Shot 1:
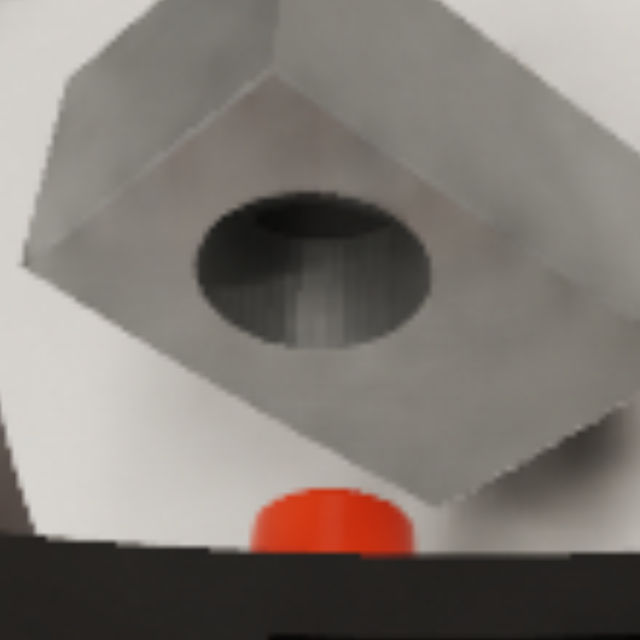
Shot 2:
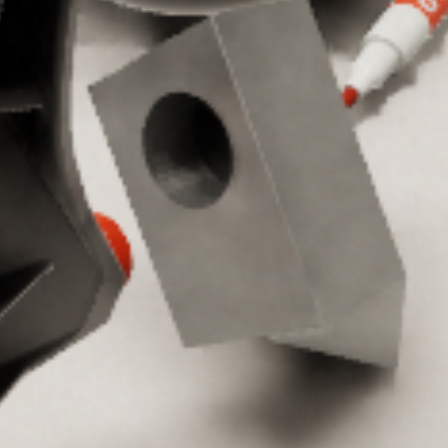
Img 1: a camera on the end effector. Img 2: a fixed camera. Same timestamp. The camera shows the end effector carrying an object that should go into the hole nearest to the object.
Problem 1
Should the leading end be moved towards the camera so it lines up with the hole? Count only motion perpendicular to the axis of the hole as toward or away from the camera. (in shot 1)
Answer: Yes

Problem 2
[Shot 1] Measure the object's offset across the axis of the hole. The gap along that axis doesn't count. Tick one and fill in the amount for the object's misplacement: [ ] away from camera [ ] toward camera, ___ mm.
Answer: Away from camera, 16 mm

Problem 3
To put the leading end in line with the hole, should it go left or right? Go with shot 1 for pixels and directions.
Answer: Left

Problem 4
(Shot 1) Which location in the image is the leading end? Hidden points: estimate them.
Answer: (333, 531)

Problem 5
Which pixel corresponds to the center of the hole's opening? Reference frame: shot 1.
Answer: (313, 275)

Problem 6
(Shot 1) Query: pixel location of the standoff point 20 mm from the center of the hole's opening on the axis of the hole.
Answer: (304, 424)

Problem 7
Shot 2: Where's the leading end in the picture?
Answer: (104, 251)

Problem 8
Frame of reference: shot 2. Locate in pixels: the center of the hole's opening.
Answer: (185, 151)

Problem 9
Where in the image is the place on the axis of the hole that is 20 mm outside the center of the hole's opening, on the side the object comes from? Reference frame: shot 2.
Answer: (118, 175)

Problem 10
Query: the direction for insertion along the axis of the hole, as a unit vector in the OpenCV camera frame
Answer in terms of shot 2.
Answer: [0.73, -0.30, 0.62]

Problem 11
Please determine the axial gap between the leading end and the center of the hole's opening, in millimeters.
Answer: 22 mm

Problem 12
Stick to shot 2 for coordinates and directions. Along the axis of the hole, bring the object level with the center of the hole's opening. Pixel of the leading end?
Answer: (175, 221)

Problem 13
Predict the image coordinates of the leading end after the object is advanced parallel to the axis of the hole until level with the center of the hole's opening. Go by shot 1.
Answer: (339, 371)
